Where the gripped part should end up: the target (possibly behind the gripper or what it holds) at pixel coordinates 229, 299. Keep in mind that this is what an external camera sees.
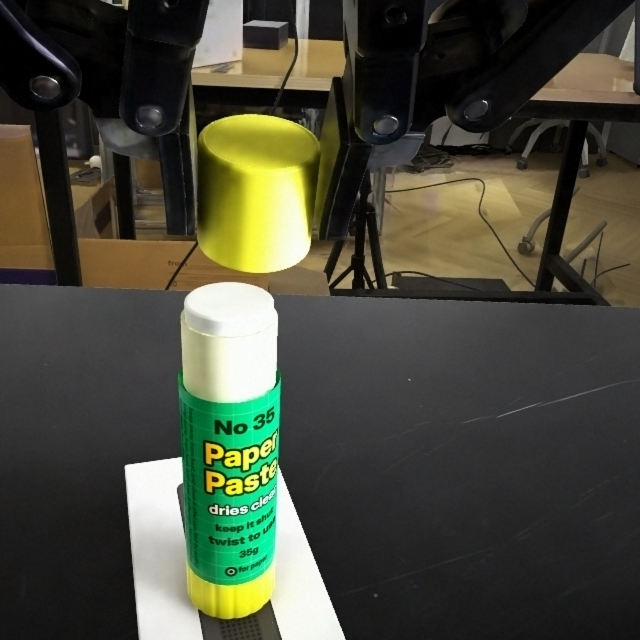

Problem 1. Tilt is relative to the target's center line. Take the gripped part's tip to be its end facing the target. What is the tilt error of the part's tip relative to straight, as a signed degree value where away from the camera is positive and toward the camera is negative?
+14.4°
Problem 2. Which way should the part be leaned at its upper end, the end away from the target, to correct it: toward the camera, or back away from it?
Back away from it
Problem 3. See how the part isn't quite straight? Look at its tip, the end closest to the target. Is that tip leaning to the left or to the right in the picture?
Left
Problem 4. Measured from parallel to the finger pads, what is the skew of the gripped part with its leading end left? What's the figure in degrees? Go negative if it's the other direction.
0.7
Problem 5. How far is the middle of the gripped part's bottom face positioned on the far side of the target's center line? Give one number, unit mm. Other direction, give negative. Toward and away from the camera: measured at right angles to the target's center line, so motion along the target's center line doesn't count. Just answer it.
2
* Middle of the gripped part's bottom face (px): (254, 238)
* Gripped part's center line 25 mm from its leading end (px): (259, 155)
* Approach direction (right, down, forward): [-0.05, 0.89, 0.45]
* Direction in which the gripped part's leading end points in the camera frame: [-0.11, 0.75, 0.65]
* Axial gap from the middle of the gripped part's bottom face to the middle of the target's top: 17 mm
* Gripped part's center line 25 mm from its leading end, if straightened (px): (255, 145)
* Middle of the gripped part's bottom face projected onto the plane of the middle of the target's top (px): (253, 296)
